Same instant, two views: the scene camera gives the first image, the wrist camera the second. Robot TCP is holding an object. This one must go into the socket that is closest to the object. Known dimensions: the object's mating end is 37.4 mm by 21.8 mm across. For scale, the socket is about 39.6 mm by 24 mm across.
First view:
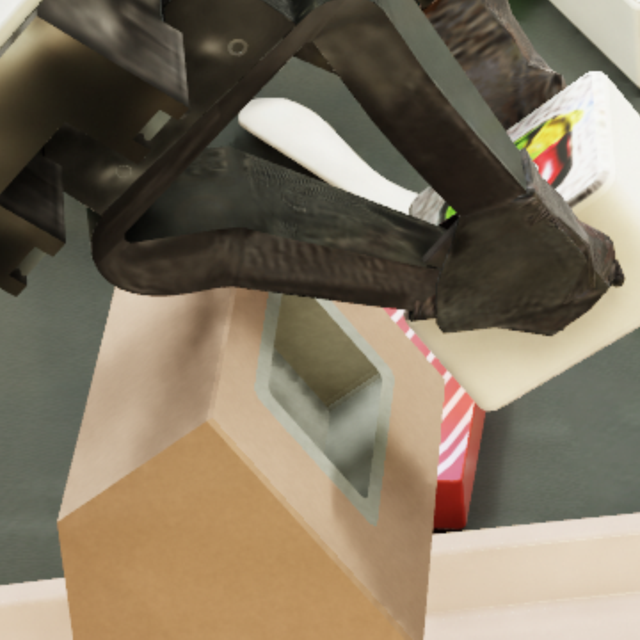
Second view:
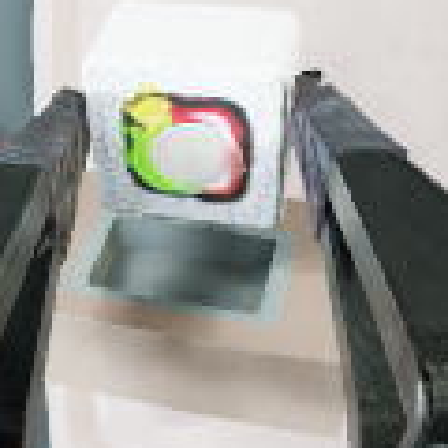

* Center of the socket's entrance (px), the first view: (326, 382)
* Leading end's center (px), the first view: (443, 309)
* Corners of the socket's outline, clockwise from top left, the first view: (286, 266), (382, 375), (368, 503), (266, 389)
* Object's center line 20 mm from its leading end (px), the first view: (552, 239)
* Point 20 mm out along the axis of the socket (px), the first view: (430, 312)
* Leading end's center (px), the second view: (197, 190)
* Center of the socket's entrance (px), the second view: (183, 262)
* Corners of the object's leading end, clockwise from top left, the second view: (126, 150), (289, 168), (277, 235), (100, 212)
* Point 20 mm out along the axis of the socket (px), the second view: (181, 197)
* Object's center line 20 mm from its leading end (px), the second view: (196, 112)
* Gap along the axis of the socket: 2.32 cm
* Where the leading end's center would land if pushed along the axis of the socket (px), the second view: (198, 266)
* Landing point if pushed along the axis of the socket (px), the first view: (322, 391)
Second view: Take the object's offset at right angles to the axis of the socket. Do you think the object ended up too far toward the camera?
Yes
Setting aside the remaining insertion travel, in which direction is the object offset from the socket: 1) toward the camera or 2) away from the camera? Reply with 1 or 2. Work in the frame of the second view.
1
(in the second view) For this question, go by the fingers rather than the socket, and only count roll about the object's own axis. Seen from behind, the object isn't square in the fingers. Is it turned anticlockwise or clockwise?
clockwise
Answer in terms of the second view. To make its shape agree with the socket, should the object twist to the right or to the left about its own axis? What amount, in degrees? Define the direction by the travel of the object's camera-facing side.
2 degrees left
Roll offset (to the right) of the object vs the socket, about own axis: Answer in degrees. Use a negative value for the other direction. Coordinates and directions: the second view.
2
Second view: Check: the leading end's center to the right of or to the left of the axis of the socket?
Right
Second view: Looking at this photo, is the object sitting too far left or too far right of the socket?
It's sitting too far right.
